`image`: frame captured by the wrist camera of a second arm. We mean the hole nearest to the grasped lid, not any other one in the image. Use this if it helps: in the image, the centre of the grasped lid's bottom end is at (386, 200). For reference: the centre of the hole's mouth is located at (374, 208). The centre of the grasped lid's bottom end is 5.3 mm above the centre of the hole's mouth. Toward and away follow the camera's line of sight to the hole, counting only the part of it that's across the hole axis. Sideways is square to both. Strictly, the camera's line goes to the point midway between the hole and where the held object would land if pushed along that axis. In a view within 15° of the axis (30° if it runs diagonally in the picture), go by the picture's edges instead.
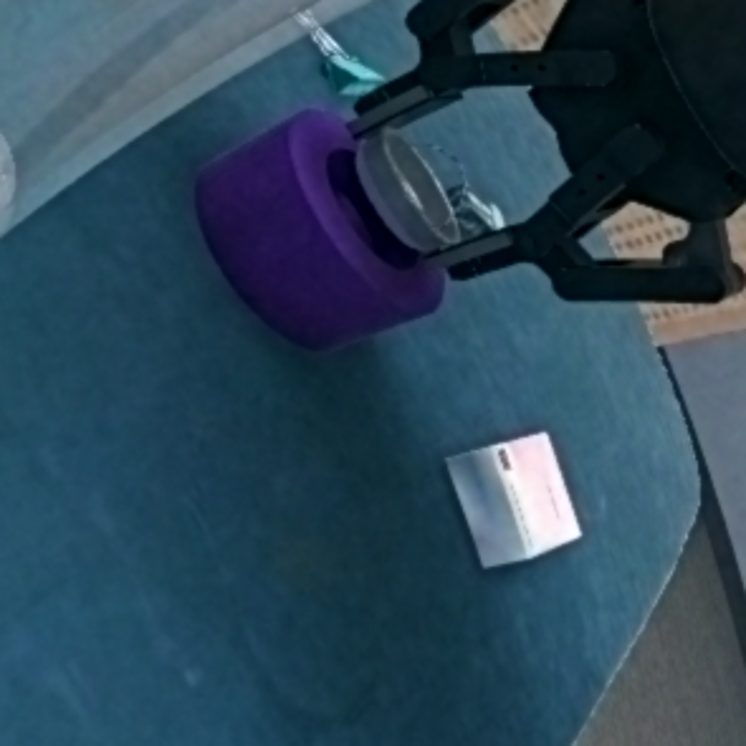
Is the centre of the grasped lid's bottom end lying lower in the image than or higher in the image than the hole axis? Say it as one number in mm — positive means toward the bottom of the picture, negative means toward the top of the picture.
-1.0
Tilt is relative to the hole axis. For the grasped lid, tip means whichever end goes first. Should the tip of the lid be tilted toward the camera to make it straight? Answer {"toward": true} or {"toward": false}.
{"toward": false}
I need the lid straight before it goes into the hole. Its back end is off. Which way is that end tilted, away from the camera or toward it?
Away from the camera.
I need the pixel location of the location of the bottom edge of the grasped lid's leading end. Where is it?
(415, 249)
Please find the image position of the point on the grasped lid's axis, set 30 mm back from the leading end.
(461, 171)
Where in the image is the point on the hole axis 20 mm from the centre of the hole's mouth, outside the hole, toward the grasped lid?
(421, 188)
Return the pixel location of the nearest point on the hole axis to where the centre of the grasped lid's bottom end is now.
(386, 203)
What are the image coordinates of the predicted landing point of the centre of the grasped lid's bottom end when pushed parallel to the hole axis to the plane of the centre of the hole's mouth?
(374, 205)
